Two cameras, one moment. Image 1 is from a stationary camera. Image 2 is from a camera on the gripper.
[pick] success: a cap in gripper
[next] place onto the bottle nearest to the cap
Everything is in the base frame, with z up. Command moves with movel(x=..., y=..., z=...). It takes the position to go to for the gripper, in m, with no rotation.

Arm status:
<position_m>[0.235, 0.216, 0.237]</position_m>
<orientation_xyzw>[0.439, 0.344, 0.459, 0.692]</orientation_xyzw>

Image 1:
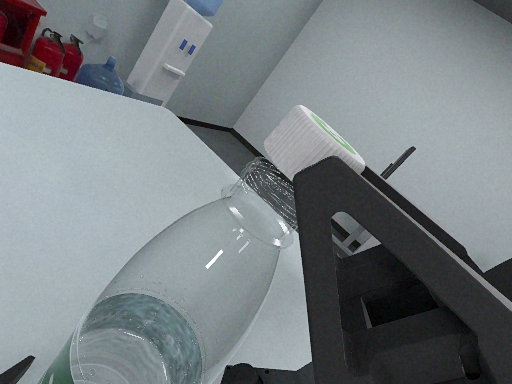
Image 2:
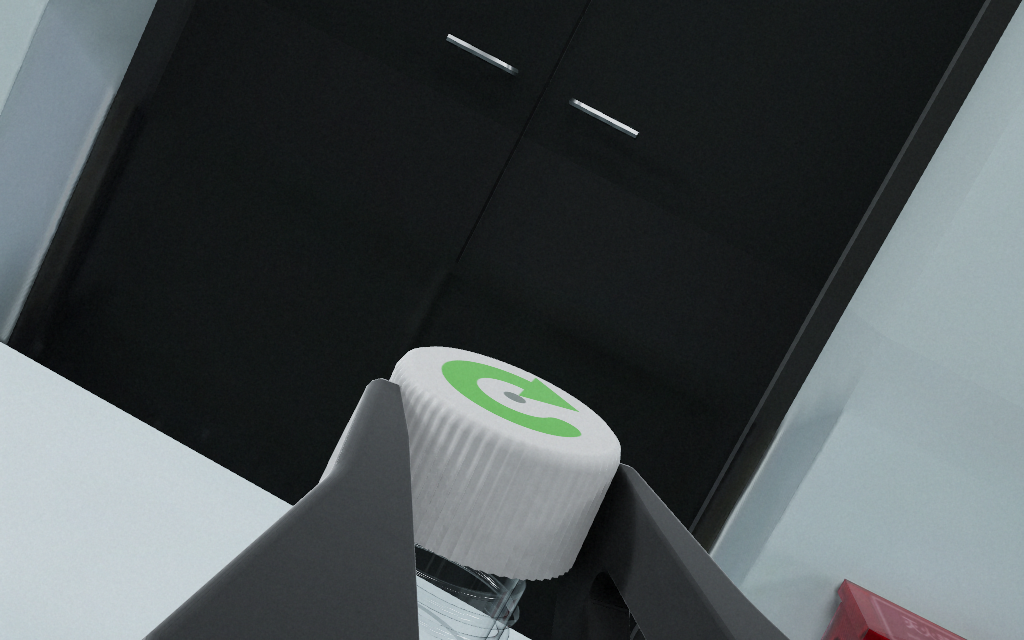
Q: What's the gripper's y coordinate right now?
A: 0.216
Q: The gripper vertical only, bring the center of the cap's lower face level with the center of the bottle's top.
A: movel(x=0.235, y=0.216, z=0.232)
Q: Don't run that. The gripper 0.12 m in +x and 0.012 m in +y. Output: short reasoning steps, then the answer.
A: Now at [0.235, 0.216, 0.237]
Move by [0.120, 0.012, 0.000]
x: 0.235 + 0.120 = 0.355
y: 0.216 + 0.012 = 0.228
z: 0.237 + 0.000 = 0.237
So: movel(x=0.355, y=0.228, z=0.237)
